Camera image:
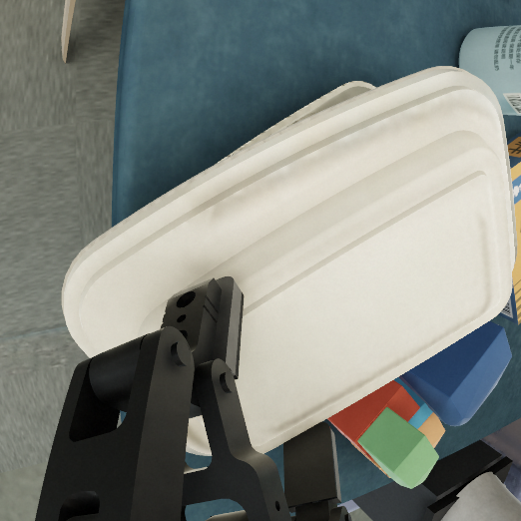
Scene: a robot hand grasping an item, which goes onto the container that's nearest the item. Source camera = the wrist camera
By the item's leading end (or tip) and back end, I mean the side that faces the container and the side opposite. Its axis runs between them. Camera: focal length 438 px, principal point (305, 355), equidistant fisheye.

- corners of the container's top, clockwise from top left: (58, 288), (375, 67), (435, 237), (206, 438)

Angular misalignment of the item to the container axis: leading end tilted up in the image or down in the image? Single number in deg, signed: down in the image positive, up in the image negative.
-13

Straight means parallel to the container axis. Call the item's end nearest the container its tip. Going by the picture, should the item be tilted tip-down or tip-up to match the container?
tip-down
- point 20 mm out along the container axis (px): (309, 261)
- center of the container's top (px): (286, 251)
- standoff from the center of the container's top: 40 mm
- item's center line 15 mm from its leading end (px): (339, 290)

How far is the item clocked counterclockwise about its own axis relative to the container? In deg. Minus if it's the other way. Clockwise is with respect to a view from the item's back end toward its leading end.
-4

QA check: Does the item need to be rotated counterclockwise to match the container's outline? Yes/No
Yes

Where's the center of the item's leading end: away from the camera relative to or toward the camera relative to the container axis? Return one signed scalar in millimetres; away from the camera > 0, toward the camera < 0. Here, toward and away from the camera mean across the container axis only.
-5
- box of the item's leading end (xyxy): [64, 68, 508, 445]
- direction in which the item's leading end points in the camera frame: [-0.36, -0.58, 0.73]
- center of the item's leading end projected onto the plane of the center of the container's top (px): (277, 251)

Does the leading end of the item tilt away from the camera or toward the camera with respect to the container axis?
away

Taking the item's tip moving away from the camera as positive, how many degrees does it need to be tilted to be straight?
-5°
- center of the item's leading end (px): (324, 273)
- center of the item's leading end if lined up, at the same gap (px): (334, 272)
